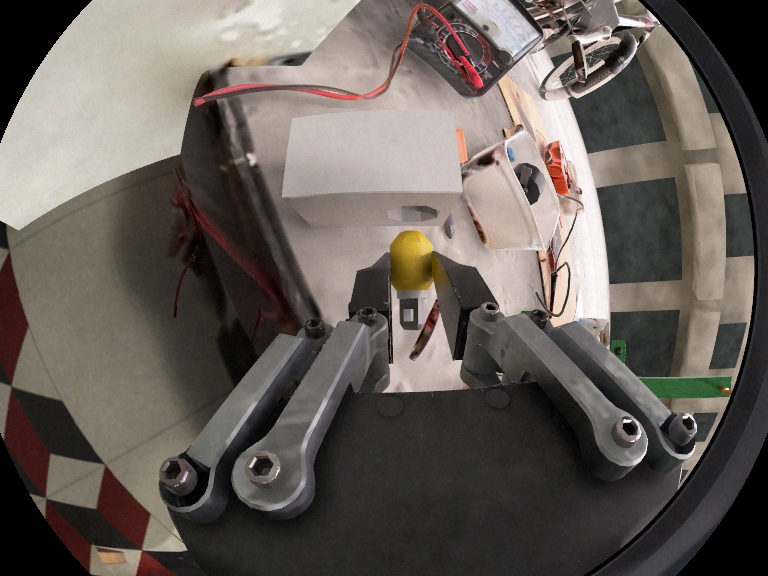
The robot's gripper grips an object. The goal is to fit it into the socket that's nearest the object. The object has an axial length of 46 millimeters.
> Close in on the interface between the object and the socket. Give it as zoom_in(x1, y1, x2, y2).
zoom_in(280, 130, 500, 350)
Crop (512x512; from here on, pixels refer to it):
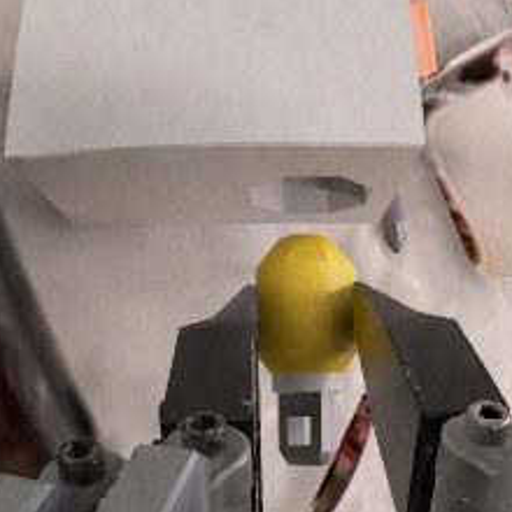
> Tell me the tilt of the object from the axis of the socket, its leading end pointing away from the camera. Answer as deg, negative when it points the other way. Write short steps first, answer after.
If it were straight, the object would be seen about 76° from end-on
It's seen about 75° from end-on
Its tail end leans 76 - 75 = 1° nearer to the camera, so its leading end points further from the camera
Final answer: 1
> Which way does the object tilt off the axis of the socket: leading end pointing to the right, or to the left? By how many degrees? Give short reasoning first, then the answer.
Leading end at [303, 239]
30 mm back along its center line: [306, 384]
If it were straight, that would be at [306, 384]
The difference has a component of 0.2 px to the right
At about 4.93 px/mm, that's 0.2 / 4.93 = 0.0 mm
Its tail end leans asin(0.0 / 30) = 0° that way
Final answer: 0°
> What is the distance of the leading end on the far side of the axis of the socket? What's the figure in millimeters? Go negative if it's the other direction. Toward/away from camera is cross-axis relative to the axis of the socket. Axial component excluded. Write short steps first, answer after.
Leading end at [303, 239], socket at [310, 196]
Gap along the axis ≈ 10.0 mm
Pushed straight in, it lands at [302, 194]
Its miss has a component of 2.2 px nearer to the camera
Scale that way ≈ 1.47 px/mm
Offset = 2.2 / 1.47 = 1.5 mm
Final answer: -1.5
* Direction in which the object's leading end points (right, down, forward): [-0.01, -1.00, 0.07]
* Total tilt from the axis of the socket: 1°
